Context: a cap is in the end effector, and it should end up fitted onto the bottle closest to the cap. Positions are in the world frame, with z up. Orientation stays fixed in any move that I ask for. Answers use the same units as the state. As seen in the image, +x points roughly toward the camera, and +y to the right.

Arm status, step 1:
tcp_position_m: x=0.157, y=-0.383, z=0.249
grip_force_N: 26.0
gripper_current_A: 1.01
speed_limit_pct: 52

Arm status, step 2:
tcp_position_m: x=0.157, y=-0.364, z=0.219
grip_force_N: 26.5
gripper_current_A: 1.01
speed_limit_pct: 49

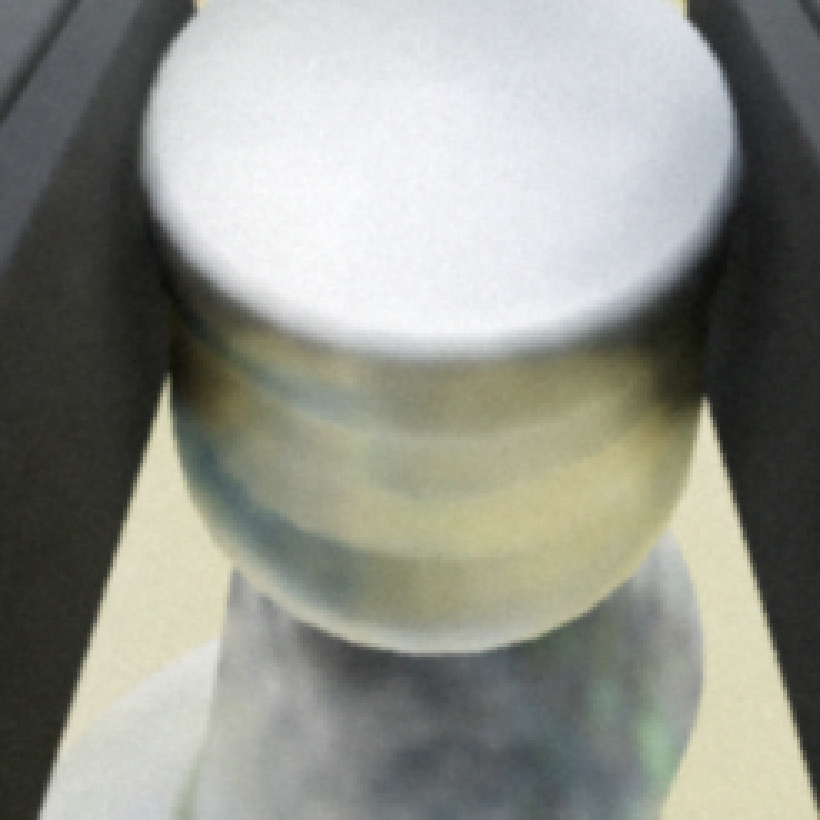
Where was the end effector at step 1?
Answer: x=0.157, y=-0.383, z=0.249
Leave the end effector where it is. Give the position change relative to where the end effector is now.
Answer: x=0.000, y=0.000, z=0.000
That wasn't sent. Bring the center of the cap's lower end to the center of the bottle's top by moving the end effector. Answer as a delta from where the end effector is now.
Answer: x=0.003, y=0.004, z=-0.011
